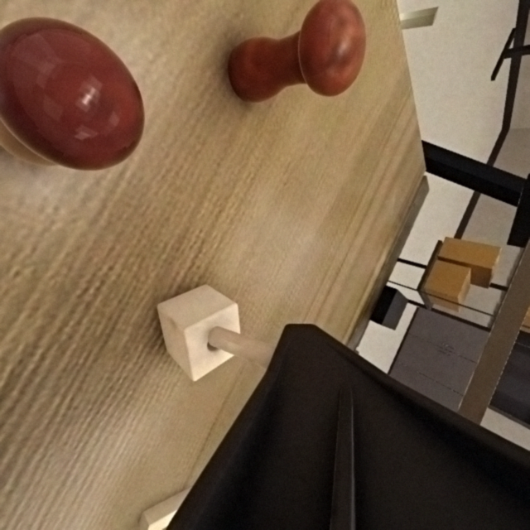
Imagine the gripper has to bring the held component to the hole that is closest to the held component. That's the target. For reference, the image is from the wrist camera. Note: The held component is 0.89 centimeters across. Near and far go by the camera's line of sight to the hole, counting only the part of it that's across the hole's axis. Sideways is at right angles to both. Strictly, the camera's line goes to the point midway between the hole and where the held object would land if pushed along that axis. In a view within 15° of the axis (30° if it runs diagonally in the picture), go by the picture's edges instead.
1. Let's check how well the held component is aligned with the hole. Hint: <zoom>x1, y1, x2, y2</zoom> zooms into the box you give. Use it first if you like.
<zoom>160, 290, 280, 410</zoom>
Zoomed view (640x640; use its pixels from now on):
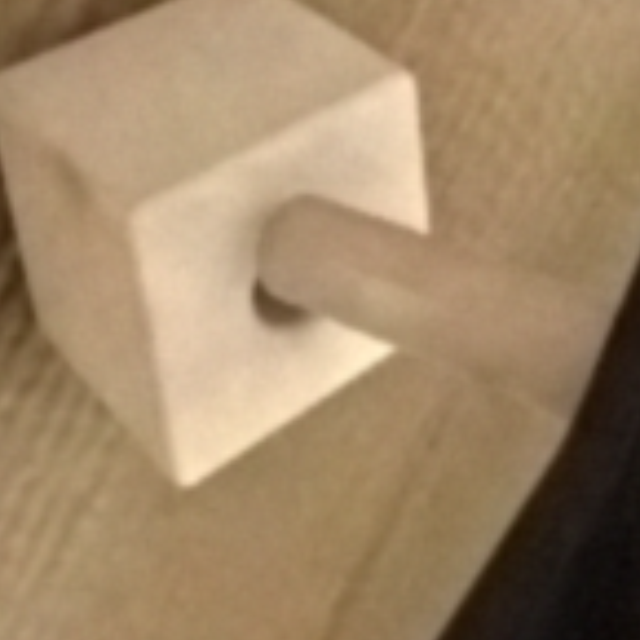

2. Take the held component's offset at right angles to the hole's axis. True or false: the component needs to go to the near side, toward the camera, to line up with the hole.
False

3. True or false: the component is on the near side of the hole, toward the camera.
True

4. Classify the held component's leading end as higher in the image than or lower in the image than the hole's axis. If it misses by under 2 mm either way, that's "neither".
neither

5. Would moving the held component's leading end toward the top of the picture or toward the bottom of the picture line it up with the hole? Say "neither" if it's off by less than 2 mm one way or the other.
neither

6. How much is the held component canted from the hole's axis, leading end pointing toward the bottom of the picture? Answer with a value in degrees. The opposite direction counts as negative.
13

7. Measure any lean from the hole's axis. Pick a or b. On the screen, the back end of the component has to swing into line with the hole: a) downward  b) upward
a

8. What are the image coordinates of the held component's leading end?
(294, 244)

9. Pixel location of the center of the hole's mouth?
(306, 280)

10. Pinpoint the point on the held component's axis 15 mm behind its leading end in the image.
(423, 294)

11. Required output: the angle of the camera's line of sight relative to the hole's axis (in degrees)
49

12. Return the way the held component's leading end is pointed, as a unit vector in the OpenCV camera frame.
[-0.79, -0.10, 0.60]

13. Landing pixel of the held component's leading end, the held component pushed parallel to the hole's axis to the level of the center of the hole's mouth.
(285, 236)
